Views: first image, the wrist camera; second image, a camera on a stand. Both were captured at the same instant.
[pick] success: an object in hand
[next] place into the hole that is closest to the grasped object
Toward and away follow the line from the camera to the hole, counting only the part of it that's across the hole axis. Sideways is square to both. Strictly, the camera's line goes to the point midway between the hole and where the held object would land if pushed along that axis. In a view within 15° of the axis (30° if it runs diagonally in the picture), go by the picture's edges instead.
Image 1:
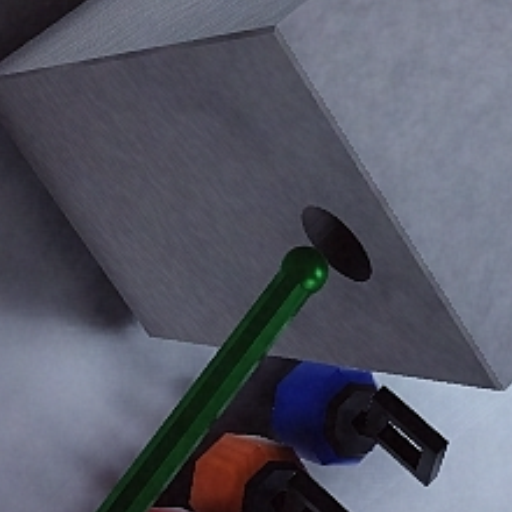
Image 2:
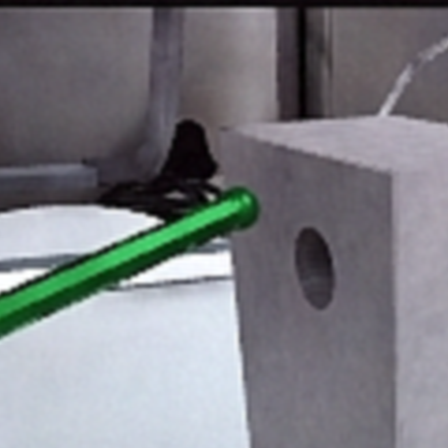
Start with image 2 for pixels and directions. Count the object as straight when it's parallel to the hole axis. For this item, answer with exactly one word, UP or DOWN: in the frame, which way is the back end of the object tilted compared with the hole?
DOWN
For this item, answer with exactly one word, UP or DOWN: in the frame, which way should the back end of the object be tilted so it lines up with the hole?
UP
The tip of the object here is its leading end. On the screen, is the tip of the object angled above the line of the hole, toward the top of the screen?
Yes
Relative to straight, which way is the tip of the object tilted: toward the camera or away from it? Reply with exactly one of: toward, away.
away
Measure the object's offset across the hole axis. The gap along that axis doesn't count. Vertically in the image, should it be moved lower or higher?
Lower
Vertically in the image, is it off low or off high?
High
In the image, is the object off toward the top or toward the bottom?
Top
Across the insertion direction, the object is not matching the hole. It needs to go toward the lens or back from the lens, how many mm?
Toward the lens, 2 mm.
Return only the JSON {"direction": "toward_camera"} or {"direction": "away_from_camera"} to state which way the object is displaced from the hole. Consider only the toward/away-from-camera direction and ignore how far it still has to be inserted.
{"direction": "away_from_camera"}
